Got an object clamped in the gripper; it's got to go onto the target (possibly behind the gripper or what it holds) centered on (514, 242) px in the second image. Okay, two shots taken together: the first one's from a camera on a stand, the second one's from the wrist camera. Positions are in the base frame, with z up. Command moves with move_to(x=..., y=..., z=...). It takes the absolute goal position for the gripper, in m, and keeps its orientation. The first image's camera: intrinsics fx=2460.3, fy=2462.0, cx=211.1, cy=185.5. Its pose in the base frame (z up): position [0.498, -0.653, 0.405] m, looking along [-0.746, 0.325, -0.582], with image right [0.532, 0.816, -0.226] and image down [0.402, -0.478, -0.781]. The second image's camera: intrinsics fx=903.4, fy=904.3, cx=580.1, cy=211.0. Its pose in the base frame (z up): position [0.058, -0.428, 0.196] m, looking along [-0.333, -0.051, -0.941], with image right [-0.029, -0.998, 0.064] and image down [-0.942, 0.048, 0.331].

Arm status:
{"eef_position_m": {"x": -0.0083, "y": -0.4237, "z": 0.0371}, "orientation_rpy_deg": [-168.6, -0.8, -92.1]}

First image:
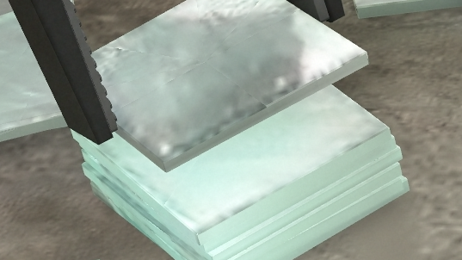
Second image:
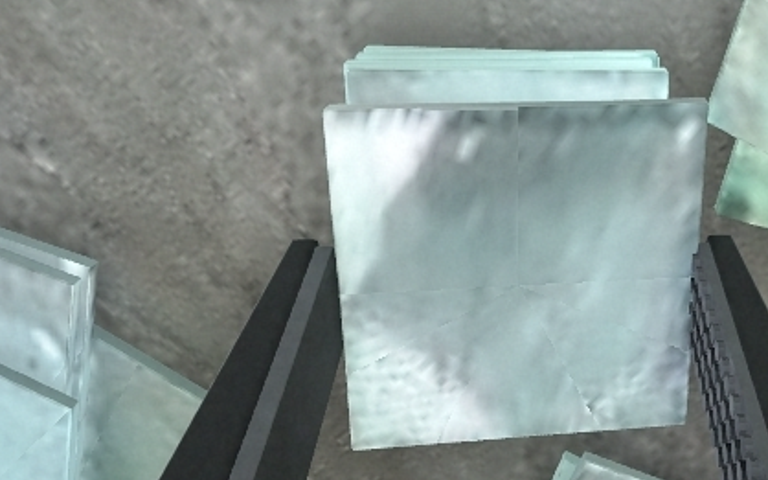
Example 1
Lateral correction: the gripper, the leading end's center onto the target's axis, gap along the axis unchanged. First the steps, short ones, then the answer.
Now at {"x": -0.0083, "y": -0.4237, "z": 0.0371}
Move by {"x": 0.0001, "y": 0.0007, "z": 0.0000}
x: -0.0083 + 0.0001 = -0.0082
y: -0.4237 + 0.0007 = -0.4230
z: 0.0371 + 0.0000 = 0.0371
Final answer: move_to(x=-0.0082, y=-0.4230, z=0.0371)
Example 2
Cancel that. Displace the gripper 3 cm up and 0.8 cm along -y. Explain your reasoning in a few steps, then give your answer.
Now at {"x": -0.0083, "y": -0.4237, "z": 0.0371}
Move by {"x": 0.0000, "y": -0.0080, "z": 0.0300}
x: -0.0083 + 0.0000 = -0.0083
y: -0.4237 - 0.0080 = -0.4317
z: 0.0371 + 0.0300 = 0.0671
Final answer: move_to(x=-0.0083, y=-0.4317, z=0.0671)
